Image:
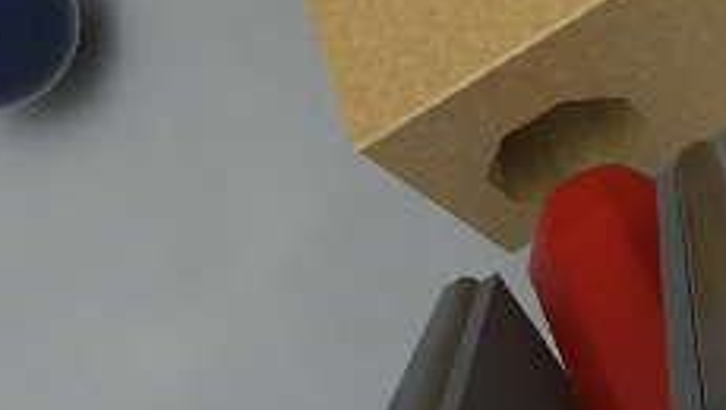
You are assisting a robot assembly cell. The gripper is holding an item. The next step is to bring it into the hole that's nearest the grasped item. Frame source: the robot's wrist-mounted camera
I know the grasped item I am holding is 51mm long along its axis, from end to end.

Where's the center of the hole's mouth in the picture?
[568, 151]
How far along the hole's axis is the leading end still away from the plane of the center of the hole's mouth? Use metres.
0.0081 m
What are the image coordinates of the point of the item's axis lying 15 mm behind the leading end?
[643, 315]
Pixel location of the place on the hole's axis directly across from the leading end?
[593, 209]
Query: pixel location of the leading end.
[588, 192]
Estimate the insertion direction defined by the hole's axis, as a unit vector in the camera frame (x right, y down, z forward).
[-0.36, -0.78, 0.52]
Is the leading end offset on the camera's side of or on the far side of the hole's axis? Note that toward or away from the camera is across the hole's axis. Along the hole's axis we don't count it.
camera's side
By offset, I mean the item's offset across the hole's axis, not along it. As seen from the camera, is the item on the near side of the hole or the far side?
near
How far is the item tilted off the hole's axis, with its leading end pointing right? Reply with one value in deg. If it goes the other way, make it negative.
0
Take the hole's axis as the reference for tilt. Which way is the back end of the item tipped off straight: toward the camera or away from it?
The back end is tipped away from the camera.
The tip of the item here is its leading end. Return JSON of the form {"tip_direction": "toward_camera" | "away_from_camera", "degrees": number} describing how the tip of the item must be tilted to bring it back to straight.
{"tip_direction": "away_from_camera", "degrees": 4}
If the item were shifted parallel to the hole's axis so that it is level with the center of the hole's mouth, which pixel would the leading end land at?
[562, 134]
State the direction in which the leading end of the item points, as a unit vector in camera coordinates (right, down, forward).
[-0.37, -0.80, 0.46]
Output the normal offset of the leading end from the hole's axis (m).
0.0039
